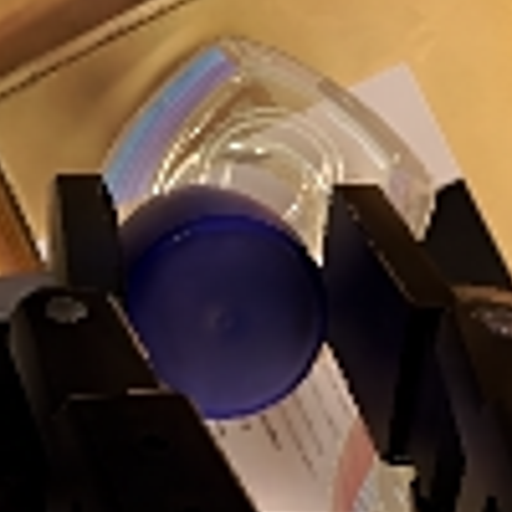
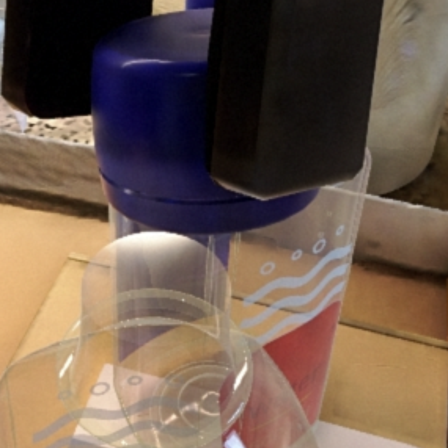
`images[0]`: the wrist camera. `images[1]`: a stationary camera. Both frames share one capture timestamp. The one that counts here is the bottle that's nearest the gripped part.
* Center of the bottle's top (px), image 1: (238, 233)
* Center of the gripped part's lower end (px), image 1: (198, 279)
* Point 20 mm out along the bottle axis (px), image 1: (232, 245)
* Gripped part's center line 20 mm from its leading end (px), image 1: (222, 318)
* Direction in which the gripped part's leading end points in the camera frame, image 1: [-0.02, -0.16, 0.99]
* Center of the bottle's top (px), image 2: (156, 284)
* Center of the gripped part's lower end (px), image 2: (211, 184)
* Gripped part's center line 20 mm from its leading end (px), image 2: (204, 44)
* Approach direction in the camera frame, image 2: [0.00, 0.81, 0.58]
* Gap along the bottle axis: 19.5 mm
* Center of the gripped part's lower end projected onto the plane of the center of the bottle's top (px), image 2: (205, 283)
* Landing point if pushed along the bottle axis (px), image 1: (207, 265)
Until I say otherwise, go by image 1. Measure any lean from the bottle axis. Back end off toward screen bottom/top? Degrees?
Toward screen bottom, 7.7°
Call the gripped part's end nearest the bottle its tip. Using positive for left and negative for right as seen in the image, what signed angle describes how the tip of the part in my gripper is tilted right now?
14.0°
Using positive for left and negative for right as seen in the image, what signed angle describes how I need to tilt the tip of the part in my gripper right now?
-14.0°
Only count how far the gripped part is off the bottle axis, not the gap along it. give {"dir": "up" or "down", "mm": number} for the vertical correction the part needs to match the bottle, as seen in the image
{"dir": "up", "mm": 5.3}
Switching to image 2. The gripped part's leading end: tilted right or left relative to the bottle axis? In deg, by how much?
Right, 5.7°
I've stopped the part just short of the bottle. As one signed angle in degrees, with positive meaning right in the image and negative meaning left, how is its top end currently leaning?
-5.7°
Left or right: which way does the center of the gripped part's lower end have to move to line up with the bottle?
Left
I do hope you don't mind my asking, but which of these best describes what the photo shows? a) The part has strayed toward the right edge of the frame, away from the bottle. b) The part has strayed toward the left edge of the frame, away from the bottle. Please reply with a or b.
a
